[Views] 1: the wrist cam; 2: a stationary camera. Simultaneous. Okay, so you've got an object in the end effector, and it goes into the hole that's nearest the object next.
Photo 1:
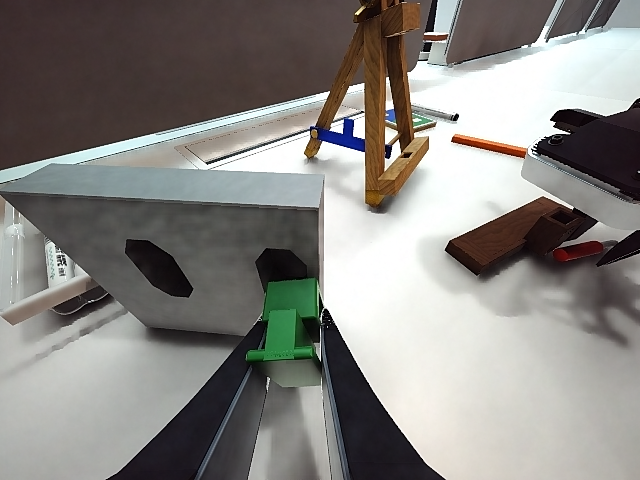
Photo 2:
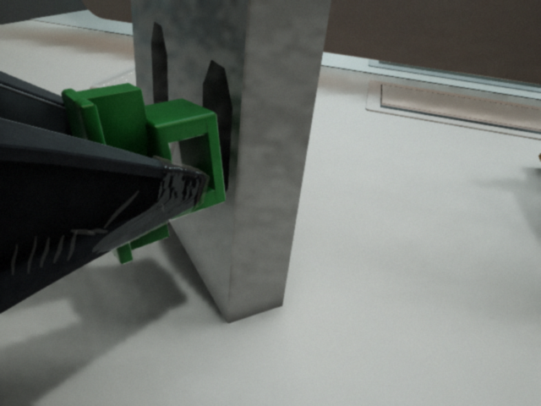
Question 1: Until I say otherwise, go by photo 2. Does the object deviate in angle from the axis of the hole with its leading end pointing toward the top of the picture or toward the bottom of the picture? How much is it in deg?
up, 7°
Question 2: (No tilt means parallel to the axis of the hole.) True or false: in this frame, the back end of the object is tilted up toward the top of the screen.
False
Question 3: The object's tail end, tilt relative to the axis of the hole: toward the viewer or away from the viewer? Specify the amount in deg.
toward, 4°
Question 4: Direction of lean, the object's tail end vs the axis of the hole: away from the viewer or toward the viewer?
toward
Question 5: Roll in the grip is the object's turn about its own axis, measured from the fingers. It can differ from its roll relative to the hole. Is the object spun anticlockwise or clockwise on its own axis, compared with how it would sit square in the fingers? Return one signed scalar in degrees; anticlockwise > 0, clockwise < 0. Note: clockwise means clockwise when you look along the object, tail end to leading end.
+8
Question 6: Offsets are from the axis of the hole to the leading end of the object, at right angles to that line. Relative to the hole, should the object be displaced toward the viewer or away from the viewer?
Away from the viewer
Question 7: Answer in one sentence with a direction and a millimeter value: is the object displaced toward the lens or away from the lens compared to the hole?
It is displaced 7 mm toward the lens.
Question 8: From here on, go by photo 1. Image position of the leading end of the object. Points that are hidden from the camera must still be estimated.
(298, 294)
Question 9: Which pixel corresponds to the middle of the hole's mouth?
(283, 281)
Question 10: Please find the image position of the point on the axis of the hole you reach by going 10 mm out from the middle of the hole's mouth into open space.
(279, 299)
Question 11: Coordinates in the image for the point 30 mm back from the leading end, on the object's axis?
(294, 364)
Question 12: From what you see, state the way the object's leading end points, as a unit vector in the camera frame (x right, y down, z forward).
[-0.02, -0.75, 0.66]
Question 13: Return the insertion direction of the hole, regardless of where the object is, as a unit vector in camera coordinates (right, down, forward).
[0.10, -0.69, 0.72]
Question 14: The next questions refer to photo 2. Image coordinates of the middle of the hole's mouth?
(215, 135)
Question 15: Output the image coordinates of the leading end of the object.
(205, 149)
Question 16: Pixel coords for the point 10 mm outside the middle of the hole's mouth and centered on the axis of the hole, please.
(185, 139)
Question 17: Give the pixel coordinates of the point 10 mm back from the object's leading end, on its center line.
(175, 157)
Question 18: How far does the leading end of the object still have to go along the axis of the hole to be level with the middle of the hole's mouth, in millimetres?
6 mm
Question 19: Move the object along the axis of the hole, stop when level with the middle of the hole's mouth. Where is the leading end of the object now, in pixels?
(225, 146)
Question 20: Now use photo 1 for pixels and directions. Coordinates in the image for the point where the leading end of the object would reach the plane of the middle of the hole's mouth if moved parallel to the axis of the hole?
(300, 283)
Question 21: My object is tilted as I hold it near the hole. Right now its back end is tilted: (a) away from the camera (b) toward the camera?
a
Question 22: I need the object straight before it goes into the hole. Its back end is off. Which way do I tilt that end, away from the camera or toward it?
Toward the camera.
